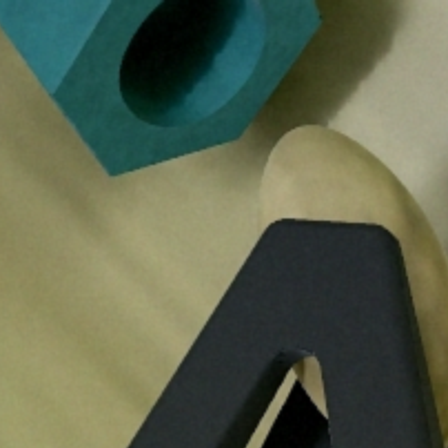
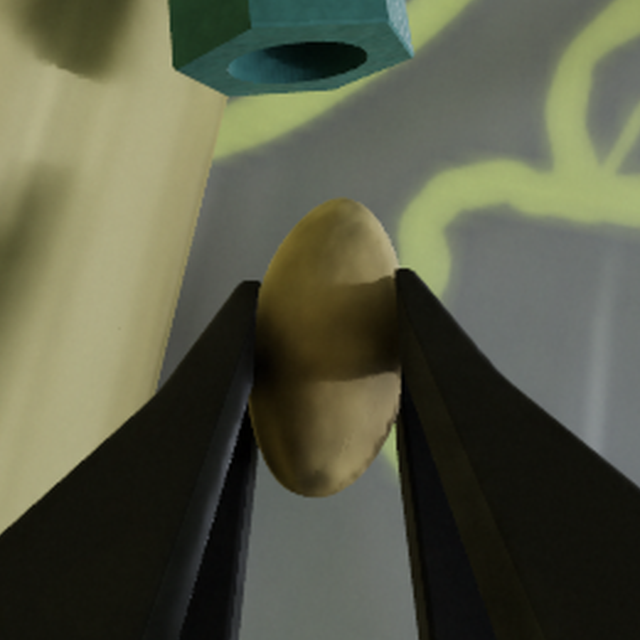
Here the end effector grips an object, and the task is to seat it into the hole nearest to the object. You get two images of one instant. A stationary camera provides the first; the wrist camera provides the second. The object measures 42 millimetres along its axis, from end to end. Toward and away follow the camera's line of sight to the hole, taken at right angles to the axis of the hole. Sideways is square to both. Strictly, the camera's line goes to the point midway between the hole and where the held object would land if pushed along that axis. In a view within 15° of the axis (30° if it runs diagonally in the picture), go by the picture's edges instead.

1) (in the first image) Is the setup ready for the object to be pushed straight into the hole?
Not yet. Swing the object's back end 18° right and 17° to the near side, pivoting on its leading end. Shift the object 4 mm left and 5 mm to the far side. Then push it straight in.
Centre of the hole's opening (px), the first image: (193, 57)
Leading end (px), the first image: (297, 129)
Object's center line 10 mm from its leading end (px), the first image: (326, 207)
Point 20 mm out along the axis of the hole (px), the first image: (273, 157)
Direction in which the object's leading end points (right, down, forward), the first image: [-0.33, -0.93, 0.15]
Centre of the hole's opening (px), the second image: (299, 64)
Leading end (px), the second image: (346, 201)
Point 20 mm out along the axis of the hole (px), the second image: (313, 183)
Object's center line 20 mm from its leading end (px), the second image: (332, 323)
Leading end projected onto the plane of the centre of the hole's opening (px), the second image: (328, 68)
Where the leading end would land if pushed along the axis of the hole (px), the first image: (201, 13)
